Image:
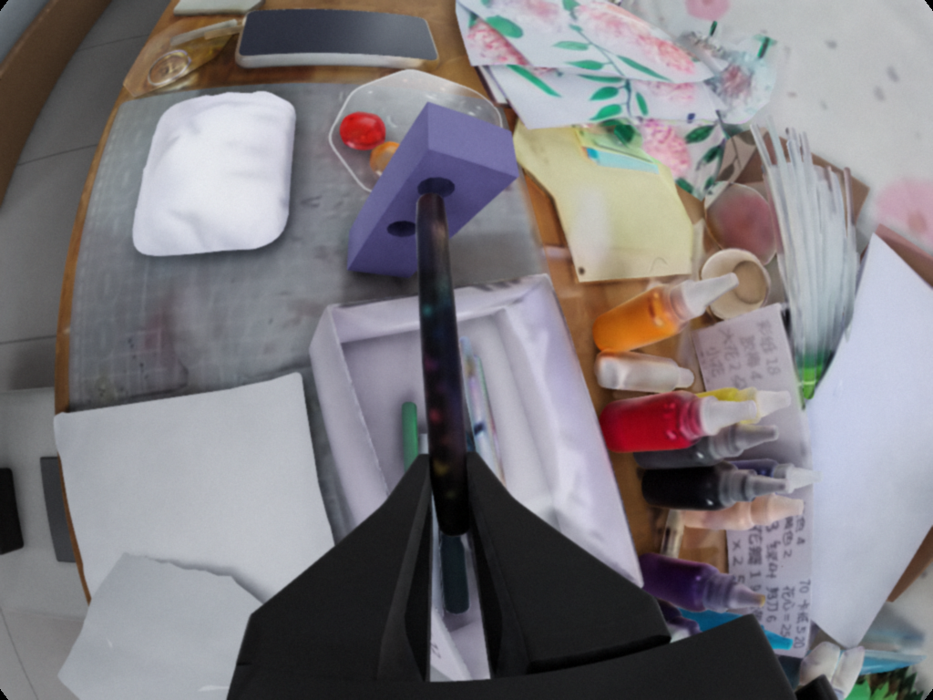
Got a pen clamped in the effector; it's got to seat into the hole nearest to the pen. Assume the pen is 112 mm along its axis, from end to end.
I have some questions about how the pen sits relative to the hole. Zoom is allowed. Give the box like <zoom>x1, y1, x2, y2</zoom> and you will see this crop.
<zoom>330, 140, 530, 340</zoom>
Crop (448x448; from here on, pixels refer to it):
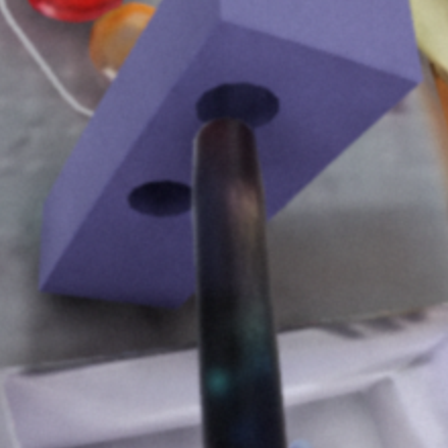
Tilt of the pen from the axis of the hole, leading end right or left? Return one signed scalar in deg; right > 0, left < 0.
-1.0
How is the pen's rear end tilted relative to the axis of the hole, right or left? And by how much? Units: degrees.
Right, 1.0°
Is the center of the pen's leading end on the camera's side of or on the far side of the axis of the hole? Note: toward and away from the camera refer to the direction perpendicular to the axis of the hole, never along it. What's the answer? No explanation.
Camera's side
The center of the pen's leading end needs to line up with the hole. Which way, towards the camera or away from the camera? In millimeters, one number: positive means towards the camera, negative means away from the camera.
-4.4
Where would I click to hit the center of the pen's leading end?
(224, 127)
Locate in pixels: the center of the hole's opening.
(237, 107)
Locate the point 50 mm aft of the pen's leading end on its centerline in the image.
(243, 431)
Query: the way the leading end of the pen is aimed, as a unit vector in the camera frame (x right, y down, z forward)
[-0.09, -0.97, 0.22]
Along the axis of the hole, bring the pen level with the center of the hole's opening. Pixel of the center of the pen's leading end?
(223, 92)
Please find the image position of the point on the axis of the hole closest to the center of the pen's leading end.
(238, 141)
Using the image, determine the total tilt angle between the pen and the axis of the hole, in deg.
1.1°
